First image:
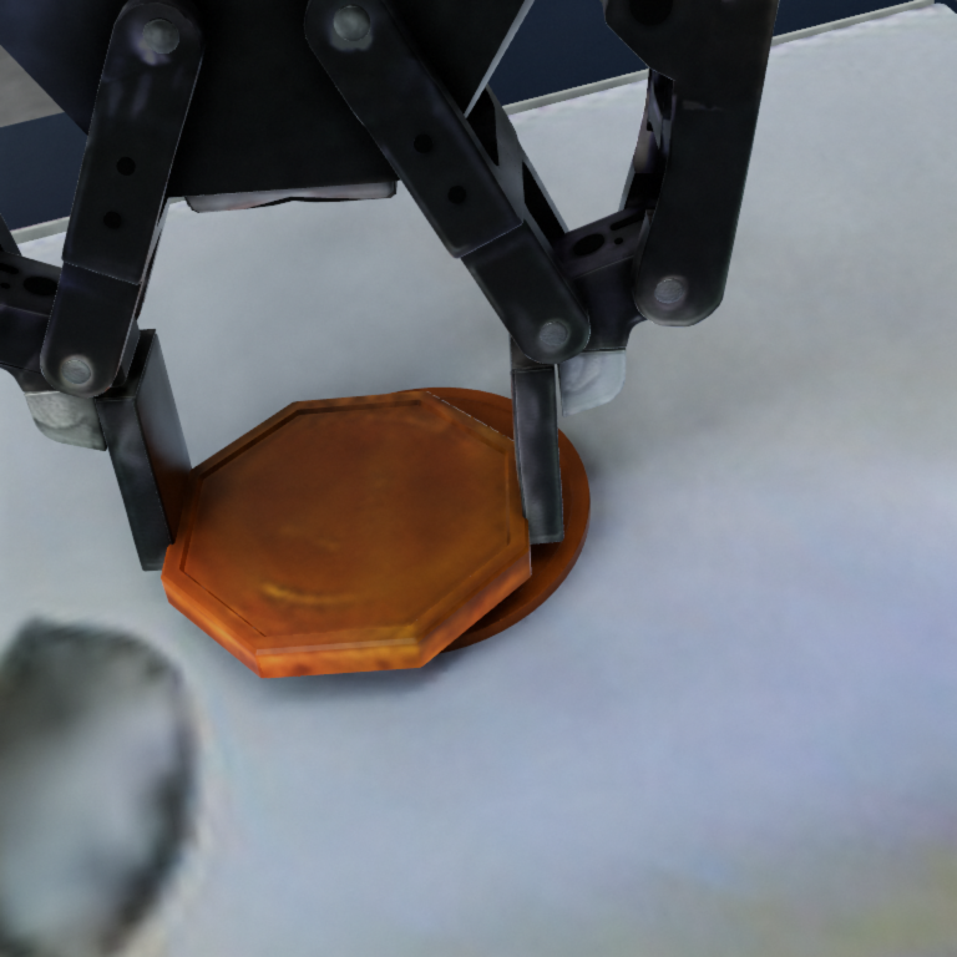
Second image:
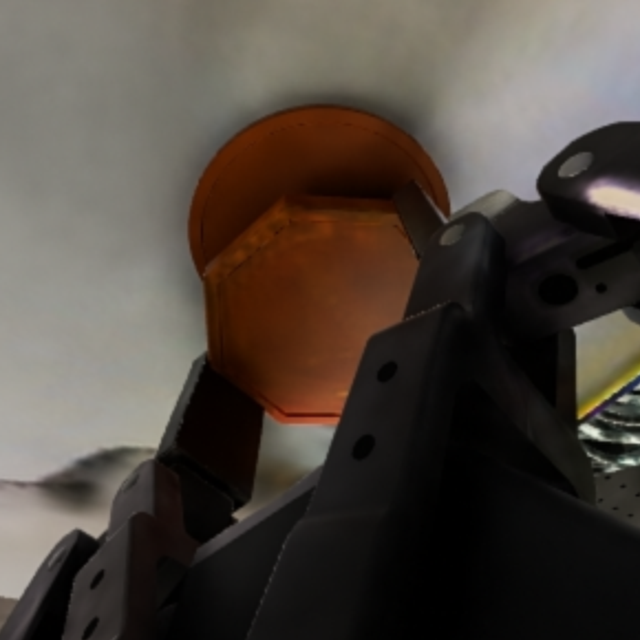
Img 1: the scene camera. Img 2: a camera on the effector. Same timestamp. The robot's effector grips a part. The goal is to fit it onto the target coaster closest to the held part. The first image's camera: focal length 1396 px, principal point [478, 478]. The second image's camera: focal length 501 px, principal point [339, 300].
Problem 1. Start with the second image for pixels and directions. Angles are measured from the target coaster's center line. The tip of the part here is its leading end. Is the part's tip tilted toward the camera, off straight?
No.

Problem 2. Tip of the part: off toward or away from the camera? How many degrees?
Away, 5°

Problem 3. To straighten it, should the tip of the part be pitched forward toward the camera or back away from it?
The tip should be pitched forward toward the camera.

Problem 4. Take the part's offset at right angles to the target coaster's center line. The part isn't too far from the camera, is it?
Yes, it is.

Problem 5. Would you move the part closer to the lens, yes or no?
Yes
